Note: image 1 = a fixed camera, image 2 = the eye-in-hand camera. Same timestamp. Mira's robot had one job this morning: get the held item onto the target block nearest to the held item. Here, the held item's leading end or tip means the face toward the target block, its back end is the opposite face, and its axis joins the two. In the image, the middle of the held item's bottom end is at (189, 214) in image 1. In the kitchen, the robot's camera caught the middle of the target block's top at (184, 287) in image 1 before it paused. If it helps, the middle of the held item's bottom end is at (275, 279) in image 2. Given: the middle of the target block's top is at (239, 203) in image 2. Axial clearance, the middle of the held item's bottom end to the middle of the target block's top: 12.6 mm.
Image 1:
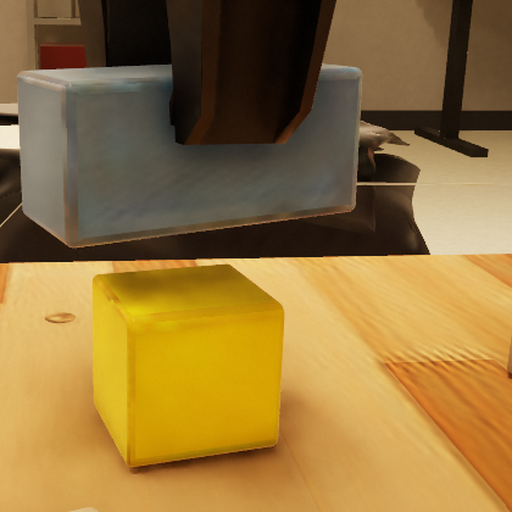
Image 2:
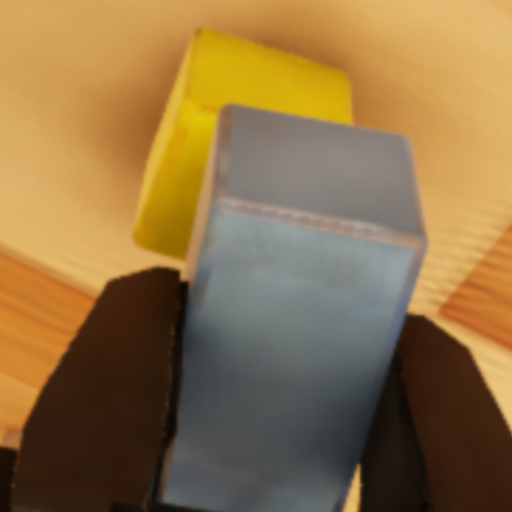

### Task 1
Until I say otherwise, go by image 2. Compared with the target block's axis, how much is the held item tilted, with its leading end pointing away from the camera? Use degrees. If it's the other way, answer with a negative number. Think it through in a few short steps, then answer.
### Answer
If it were straight, the held item would be seen about 36° from end-on
It's seen about 35° from end-on
Its back end leans 36 - 35 = 1° nearer to the camera, so its leading end points further from the camera
Final answer: 1
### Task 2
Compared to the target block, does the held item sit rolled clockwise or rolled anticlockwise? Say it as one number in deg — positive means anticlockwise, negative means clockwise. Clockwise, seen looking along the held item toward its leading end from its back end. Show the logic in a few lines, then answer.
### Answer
Across its leading end, its midline runs from (185, 262) to (365, 295)
Matched to the target block, that would run from (188, 252) to (362, 305)
So it's rolled about 8° anticlockwise
Final answer: 8
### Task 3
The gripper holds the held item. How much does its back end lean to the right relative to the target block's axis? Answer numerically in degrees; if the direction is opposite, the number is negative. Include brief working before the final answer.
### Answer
Leading end at (275, 279)
20 mm back along its center line: (275, 358)
If it were straight, that would be at (273, 360)
The difference has a component of 2.1 px to the right
At about 6.87 px/mm, that's 2.1 / 6.87 = 0.3 mm
Its back end leans asin(0.3 / 20) = 1° that way, so its leading end points to the left
Final answer: 1
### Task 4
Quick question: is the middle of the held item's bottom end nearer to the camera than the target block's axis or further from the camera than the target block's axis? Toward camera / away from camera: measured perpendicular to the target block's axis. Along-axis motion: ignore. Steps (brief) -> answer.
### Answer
Image 2: leading end at (275, 279), target block at (239, 203)
Image 1: leading end at (189, 214), target block at (184, 287)
Let g be the gap along the axis, d the offset away from image 2's camera, and s the offset to the right in image 2
s ≈ 6.5 mm
In image 2 it looks 11.5 mm out along the axis: 0.55 g + 0.84 d - 0.02 s = 11.5
In image 1 it looks 14.6 mm out along the axis: 0.95 g + 0.18 d + 0.26 s = 14.6
Solving: g = 12.5 mm, d = 5.6 mm
Final answer: further
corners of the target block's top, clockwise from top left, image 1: (90, 271), (230, 260), (288, 304), (126, 320)
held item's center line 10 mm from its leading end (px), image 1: (189, 164)
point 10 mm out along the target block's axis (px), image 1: (185, 237)
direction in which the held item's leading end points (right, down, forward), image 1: [0.01, 0.96, 0.28]
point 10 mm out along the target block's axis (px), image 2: (237, 238)
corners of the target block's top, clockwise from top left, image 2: (184, 100), (357, 155), (291, 299), (129, 249)
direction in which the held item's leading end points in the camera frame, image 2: [0.06, -0.48, 0.88]
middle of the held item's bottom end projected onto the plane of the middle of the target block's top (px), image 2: (277, 234)
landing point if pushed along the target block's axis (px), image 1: (188, 274)
